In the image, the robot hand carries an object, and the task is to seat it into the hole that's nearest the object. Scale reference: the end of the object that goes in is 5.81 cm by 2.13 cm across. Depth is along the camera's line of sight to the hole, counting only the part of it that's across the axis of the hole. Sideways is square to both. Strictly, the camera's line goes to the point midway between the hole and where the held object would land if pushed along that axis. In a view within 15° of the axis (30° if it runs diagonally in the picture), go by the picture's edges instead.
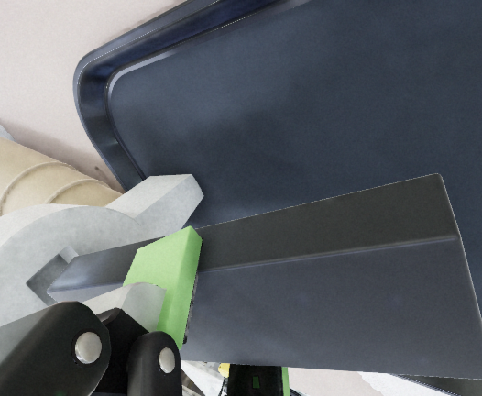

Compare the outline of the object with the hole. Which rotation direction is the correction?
Clockwise

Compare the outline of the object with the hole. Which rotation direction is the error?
Counterclockwise

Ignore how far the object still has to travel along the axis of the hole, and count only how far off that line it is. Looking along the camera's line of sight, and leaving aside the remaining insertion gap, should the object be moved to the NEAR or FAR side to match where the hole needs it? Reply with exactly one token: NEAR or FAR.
NEAR

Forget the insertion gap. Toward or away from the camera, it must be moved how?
Toward the camera

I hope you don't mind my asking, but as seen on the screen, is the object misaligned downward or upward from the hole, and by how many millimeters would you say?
Upward, 1.0 mm

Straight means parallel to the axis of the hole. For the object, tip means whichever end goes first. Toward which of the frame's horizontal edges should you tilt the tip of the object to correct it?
Toward the top edge

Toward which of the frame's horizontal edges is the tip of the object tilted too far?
Toward the bottom edge
